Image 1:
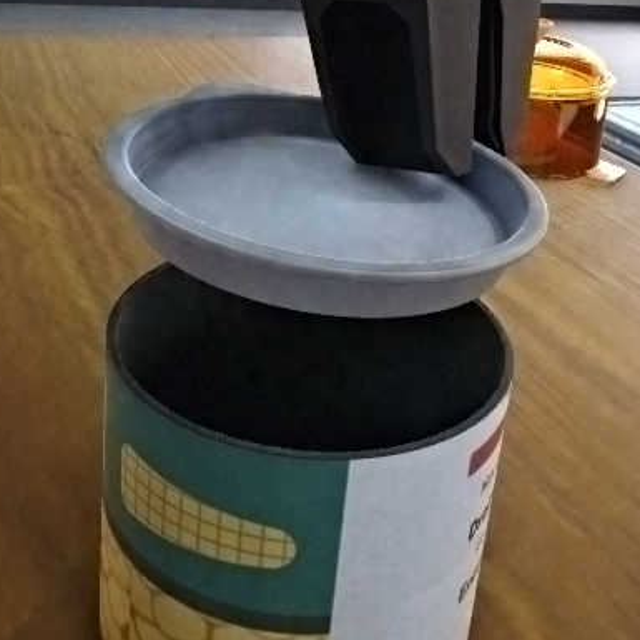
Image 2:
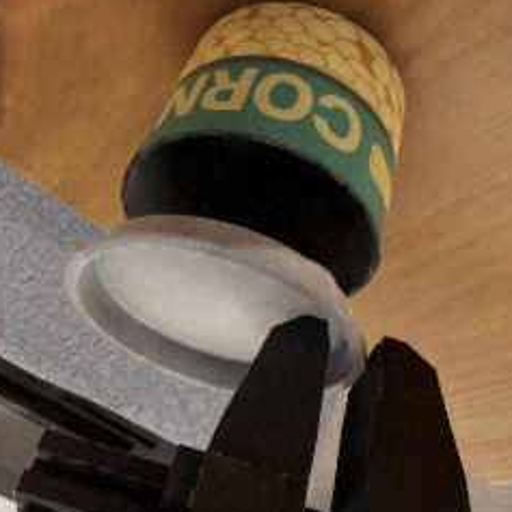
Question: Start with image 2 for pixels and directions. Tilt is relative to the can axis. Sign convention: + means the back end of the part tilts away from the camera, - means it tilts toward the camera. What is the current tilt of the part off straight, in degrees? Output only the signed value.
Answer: +4.0

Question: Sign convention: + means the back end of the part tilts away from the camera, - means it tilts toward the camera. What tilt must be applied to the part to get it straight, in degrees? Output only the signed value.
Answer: -4.0

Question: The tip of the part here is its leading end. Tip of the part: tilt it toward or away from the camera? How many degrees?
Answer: Away, 4.0°
